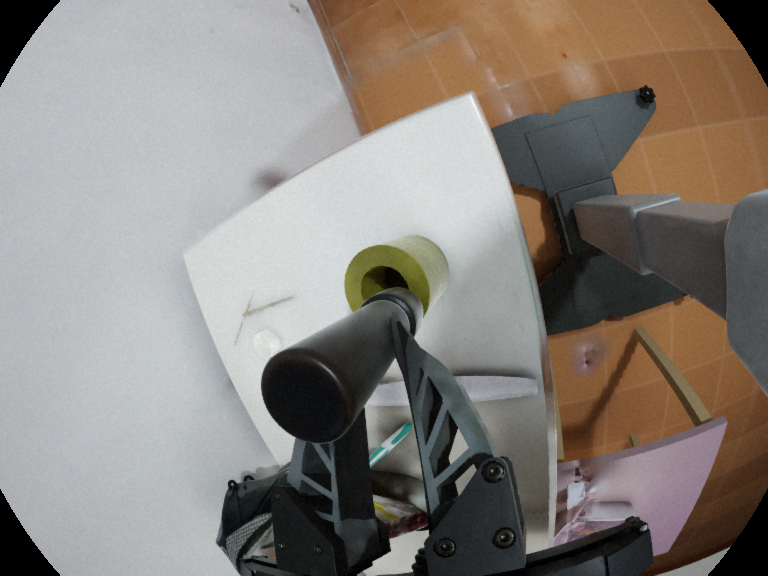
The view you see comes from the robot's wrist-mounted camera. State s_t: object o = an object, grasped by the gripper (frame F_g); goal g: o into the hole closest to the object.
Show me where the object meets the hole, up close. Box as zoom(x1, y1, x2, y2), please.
zoom(290, 210, 500, 420)
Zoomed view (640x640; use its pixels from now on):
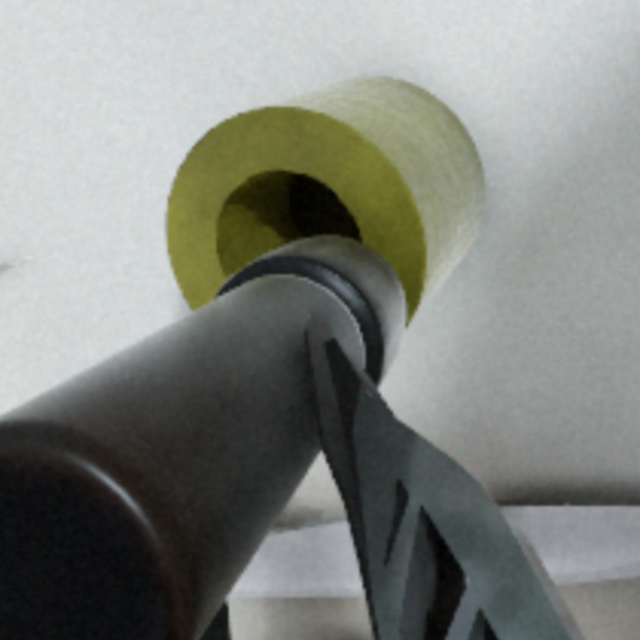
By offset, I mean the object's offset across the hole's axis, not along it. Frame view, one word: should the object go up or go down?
up
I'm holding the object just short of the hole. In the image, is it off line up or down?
down
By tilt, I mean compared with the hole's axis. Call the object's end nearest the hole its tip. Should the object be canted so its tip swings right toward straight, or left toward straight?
Right
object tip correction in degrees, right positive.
9
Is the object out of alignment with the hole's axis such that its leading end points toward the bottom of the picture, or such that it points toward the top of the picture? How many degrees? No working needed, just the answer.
10° down
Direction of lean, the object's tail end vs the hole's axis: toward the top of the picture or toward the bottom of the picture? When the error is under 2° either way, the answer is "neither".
up
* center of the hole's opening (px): (287,248)
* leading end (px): (331,310)
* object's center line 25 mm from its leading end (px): (303,336)
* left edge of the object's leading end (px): (258,301)
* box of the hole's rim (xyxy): [216, 170, 362, 324]
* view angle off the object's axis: 15°
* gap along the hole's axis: 4.9 mm
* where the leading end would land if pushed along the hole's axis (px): (340,302)
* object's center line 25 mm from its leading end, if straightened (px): (281,358)
